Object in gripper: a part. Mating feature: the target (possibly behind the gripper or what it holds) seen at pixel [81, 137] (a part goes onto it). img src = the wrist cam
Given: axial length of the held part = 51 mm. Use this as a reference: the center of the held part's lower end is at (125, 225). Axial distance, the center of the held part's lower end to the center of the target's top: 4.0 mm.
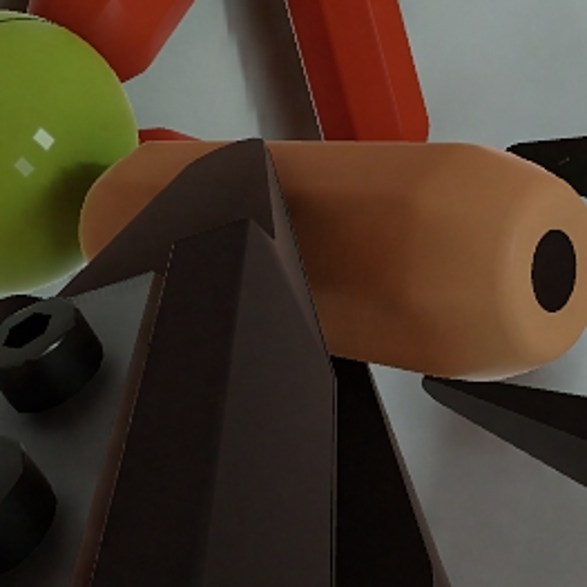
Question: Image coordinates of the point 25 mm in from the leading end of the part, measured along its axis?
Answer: (294, 243)
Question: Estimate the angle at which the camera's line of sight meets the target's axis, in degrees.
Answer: 37
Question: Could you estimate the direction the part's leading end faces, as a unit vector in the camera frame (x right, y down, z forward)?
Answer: [-0.65, 0.00, 0.76]
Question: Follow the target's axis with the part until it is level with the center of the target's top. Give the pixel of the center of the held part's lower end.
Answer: (102, 227)
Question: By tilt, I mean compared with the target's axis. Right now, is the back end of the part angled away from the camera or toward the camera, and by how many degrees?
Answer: Toward the camera, 2 degrees
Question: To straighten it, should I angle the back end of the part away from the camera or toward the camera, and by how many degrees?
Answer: Away from the camera, 2 degrees
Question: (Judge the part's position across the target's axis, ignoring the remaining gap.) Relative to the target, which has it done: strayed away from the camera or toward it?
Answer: away
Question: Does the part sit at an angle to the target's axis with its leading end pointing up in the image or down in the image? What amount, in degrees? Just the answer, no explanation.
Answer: 6° up
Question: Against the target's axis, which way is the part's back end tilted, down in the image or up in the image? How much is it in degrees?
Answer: 6° down
